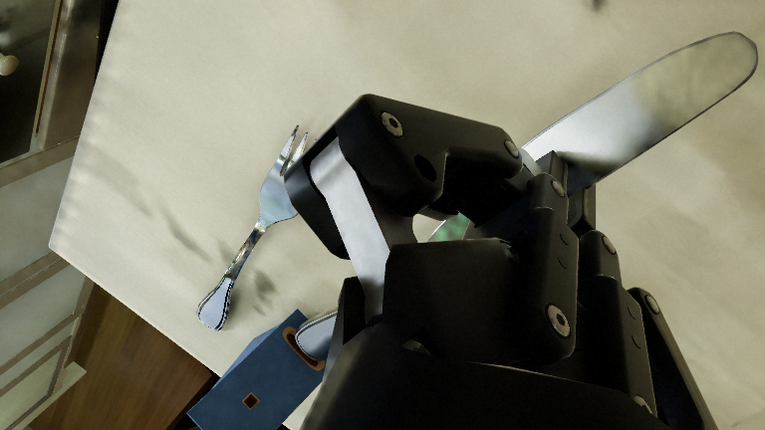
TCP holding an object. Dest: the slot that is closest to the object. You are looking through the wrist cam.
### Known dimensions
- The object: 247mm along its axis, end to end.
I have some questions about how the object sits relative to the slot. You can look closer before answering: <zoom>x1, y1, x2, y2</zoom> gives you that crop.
<zoom>260, 300, 360, 400</zoom>
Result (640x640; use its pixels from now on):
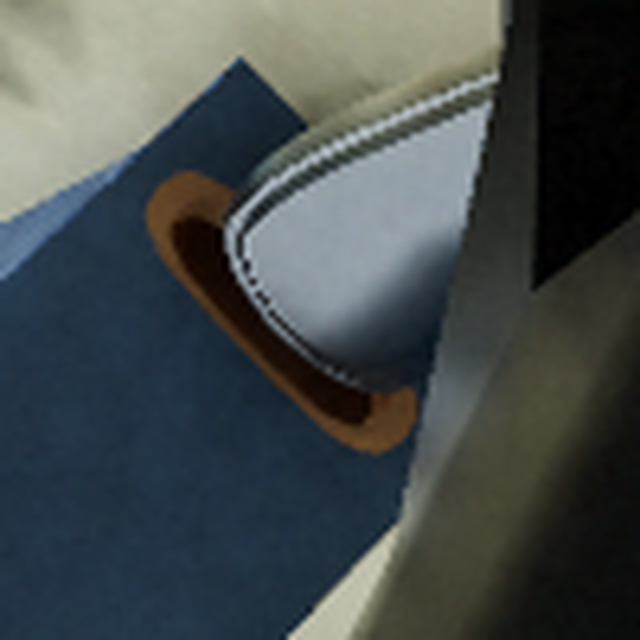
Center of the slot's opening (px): [281, 311]
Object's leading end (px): [284, 316]
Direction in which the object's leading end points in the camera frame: [-0.54, 0.48, 0.69]
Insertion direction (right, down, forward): [-0.25, 0.34, 0.91]
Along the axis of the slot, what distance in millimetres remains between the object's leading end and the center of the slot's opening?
Hard to tell when looking along the axis: about 0 to 12 mm. A side view would help.
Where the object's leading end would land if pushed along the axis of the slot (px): [281, 319]
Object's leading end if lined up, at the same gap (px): [284, 308]
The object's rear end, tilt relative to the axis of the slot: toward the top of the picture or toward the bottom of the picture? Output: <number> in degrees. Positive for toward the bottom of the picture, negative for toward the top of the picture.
-12
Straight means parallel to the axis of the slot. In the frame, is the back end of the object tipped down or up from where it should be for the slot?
up
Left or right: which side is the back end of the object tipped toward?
Right
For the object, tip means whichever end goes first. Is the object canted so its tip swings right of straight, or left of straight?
Left
